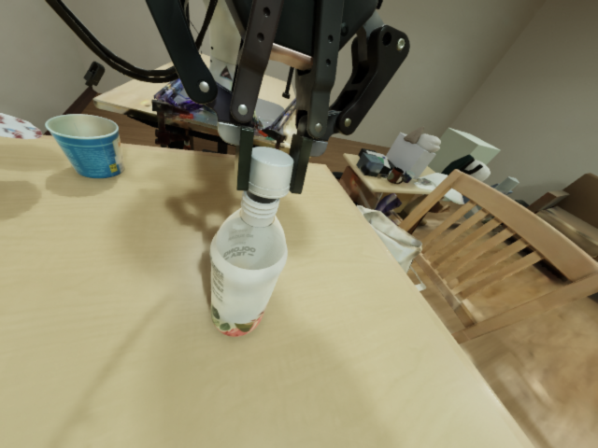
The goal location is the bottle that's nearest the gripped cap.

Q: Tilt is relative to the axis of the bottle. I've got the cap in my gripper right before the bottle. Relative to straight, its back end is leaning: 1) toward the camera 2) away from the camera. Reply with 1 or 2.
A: 2
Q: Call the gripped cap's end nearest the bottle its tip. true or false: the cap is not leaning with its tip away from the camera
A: true
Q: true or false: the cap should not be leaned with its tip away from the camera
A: false
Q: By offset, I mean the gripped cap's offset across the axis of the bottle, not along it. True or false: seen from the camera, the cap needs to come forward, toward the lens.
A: True
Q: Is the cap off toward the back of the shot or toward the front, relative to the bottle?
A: Toward the back
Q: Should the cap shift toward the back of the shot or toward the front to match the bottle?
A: Toward the front
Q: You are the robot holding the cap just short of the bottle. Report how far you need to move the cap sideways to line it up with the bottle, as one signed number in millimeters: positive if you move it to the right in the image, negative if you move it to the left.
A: -2 mm
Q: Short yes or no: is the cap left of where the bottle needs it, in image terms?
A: No
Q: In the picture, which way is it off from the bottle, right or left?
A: right
